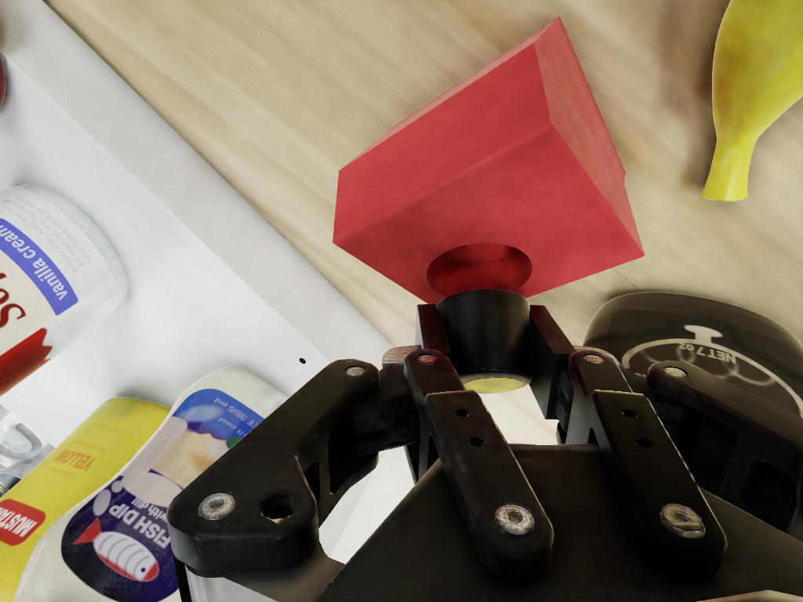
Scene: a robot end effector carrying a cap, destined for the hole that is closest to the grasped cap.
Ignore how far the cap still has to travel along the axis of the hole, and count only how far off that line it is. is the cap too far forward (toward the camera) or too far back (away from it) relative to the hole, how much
too far back, 9 mm

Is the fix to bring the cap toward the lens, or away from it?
Toward the lens, 9 mm.

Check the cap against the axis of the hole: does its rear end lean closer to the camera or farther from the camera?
Farther

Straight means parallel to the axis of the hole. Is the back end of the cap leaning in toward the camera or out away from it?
away
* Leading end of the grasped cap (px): [481, 308]
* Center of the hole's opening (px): [478, 274]
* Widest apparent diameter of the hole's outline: 106 px
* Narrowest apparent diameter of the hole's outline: 57 px
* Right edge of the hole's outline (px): [532, 269]
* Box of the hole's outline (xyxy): [426, 242, 532, 300]
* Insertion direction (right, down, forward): [0.00, -0.86, 0.50]
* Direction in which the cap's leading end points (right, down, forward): [-0.01, -0.91, 0.40]
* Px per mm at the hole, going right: 3.0
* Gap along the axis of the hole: 8 mm
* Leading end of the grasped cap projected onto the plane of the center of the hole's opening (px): [479, 287]
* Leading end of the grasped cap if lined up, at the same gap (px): [480, 295]
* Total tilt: 6°
